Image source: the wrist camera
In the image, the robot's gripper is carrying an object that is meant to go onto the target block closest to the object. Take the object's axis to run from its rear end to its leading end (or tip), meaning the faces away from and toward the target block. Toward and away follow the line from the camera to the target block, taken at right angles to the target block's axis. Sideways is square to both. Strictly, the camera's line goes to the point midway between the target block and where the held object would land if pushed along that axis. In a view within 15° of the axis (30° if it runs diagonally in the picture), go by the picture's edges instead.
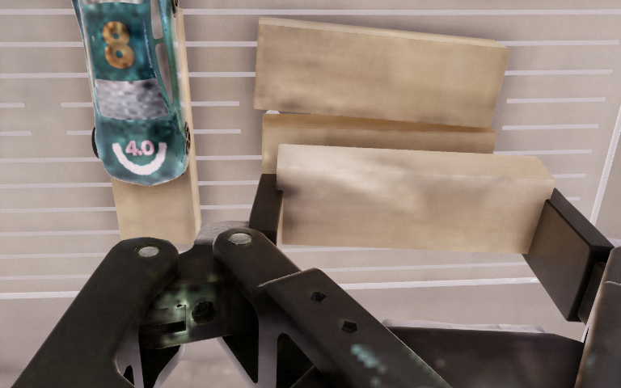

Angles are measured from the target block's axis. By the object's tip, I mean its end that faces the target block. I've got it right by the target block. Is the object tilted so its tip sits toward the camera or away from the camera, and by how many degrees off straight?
Tip toward the camera, 2.4°

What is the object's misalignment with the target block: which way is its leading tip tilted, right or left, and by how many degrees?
Right, 2.9 degrees

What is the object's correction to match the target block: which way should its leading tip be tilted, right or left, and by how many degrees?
Left, 2.9 degrees

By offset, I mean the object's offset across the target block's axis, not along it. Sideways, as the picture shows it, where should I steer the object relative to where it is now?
Further left

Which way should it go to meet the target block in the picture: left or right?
Left

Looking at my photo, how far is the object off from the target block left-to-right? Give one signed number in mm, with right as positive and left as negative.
+4.8 mm
